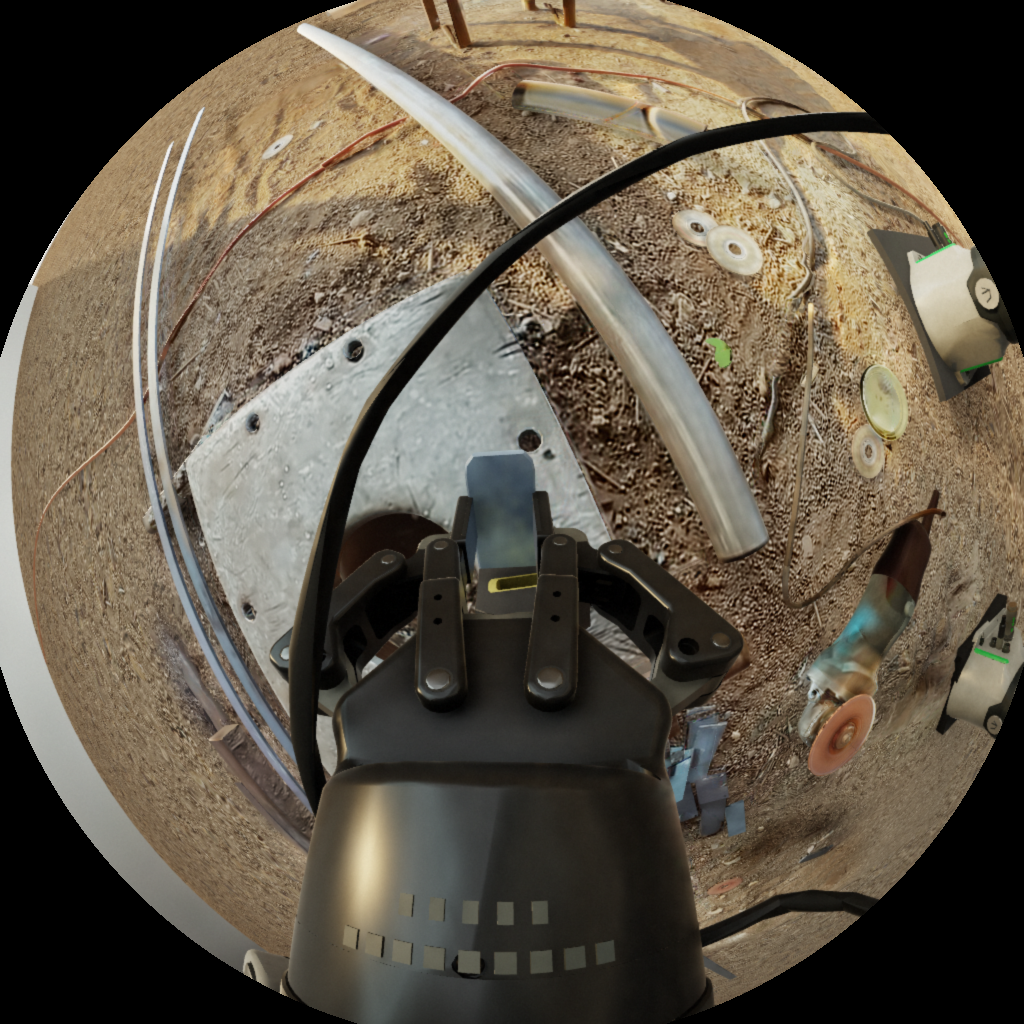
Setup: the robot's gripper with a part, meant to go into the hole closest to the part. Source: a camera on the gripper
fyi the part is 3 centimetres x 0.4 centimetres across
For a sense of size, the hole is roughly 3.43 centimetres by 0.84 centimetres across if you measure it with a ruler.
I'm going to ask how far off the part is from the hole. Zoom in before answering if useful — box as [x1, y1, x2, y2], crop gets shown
[410, 430, 620, 640]
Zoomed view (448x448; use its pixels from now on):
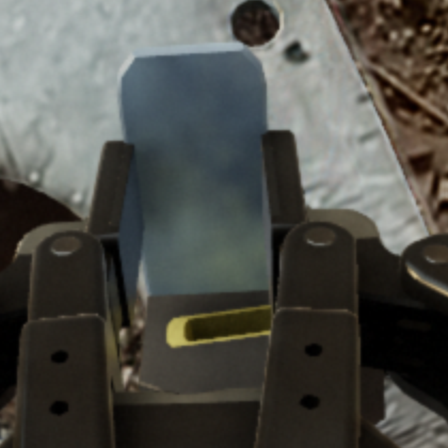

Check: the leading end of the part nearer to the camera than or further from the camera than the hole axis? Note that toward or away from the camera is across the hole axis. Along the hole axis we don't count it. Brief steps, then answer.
Leading end at [209, 287], hole at [255, 321]
Gap along the axis ≈ 5.7 mm
Pushed straight in, it lands at [213, 305]
Its miss has a component of 24.4 px further from the camera
Scale that way ≈ 2.65 px/mm
Offset = 24.4 / 2.65 = 9.2 mm
Answer: Further

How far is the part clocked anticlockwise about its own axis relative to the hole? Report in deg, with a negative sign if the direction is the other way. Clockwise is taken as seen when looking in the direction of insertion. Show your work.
Across its leading end, its midline runs from [147, 290] to [271, 284]
Matched to the hole, that would run from [147, 290] to [271, 283]
So it's rolled about 0°
Answer: 0

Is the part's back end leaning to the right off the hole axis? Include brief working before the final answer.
Leading end at [209, 287]
50 mm back along its center line: [193, 107]
If it were straight, that would be at [167, 100]
The difference has a component of 24.3 px to the right
At about 4.86 px/mm, that's 24.3 / 4.86 = 5.0 mm
Its back end leans asin(5.0 / 50) = 6° that way, so its leading end points to the left
Answer: Yes

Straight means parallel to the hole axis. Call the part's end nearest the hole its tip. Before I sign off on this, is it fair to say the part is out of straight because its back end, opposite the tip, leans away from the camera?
No

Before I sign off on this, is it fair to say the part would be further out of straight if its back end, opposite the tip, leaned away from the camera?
No

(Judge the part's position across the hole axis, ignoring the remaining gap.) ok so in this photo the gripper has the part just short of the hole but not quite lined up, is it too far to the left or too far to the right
too far to the left

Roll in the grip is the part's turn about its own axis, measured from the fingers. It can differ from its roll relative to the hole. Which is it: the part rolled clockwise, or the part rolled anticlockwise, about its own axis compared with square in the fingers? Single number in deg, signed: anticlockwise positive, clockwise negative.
0

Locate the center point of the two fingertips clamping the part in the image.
[200, 170]

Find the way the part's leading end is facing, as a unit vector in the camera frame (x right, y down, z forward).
[0.06, 0.82, 0.58]

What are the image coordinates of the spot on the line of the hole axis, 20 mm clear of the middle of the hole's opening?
[242, 253]

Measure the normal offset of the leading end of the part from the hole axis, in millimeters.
13.0 mm
